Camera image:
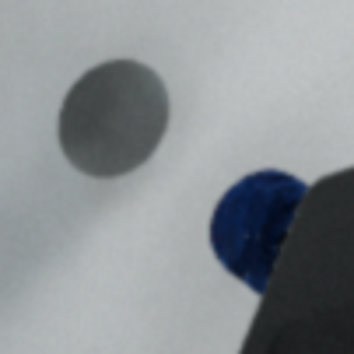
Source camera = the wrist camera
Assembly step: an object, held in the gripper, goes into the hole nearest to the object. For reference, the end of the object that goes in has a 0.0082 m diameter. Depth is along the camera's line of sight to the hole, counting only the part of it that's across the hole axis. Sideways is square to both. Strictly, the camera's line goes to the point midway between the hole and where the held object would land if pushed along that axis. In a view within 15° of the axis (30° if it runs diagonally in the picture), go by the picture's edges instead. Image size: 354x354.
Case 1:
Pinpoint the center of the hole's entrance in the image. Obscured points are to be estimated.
[115, 119]
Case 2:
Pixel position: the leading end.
[259, 222]
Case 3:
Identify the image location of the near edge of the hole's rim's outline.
[71, 90]
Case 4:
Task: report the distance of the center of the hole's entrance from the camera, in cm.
15.6 cm
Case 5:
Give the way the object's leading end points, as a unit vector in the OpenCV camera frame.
[-0.46, -0.28, 0.85]
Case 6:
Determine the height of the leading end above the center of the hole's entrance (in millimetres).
14.5
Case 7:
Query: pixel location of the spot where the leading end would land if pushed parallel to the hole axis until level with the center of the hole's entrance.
[159, 154]
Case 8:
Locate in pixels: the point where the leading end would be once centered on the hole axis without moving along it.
[213, 186]
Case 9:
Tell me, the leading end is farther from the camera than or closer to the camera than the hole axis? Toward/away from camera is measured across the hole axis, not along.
farther
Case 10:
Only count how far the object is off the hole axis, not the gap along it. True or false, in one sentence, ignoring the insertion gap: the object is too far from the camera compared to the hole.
True, it is too far from the camera.
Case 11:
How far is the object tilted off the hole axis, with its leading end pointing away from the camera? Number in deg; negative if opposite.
8.0
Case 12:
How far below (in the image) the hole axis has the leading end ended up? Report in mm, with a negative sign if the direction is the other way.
0.3
